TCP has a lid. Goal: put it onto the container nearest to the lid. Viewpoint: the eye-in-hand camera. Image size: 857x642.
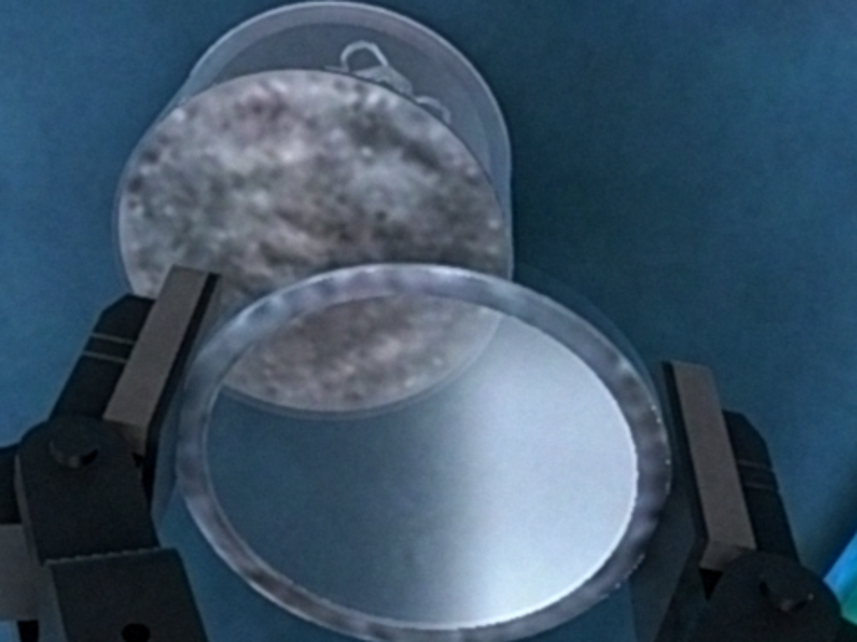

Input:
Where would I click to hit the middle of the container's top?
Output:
x=309, y=252
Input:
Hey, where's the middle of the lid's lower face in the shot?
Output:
x=418, y=443
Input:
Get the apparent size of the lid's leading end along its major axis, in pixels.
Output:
481
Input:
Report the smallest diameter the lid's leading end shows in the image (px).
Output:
369
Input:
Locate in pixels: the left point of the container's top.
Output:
x=113, y=207
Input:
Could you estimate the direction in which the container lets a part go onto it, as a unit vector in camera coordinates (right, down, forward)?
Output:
[0.17, -0.50, 0.85]
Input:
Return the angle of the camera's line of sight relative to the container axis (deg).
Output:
32
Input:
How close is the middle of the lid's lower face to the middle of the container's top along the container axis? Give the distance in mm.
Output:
30.2 mm
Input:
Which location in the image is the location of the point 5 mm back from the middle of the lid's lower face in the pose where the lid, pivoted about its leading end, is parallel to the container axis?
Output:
x=414, y=469
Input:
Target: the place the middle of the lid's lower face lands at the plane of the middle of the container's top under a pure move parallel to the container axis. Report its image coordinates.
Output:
x=437, y=313
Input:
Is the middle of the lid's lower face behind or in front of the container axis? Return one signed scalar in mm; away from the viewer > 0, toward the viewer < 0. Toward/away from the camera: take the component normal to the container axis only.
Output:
5.1
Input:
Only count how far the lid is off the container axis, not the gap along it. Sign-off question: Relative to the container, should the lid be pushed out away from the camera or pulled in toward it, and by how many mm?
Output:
In toward the camera, 5.1 mm
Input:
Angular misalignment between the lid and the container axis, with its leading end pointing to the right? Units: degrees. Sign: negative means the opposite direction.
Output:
-1
